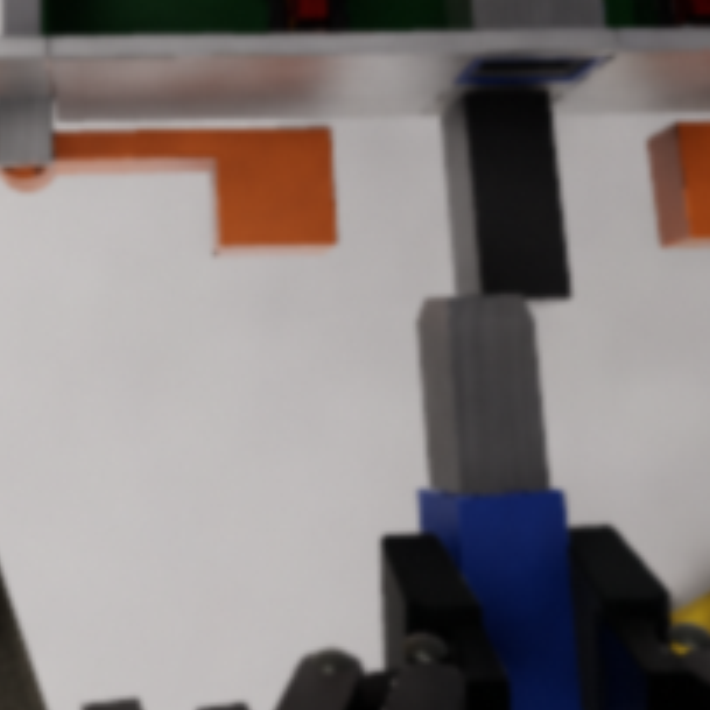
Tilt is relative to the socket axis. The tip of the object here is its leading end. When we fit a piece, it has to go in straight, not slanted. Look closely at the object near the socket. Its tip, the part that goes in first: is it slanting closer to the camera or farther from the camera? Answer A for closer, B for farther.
A
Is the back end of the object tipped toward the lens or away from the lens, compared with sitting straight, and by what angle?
Away from the lens, 5°
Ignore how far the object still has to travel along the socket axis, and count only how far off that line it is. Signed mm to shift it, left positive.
-9.6 mm
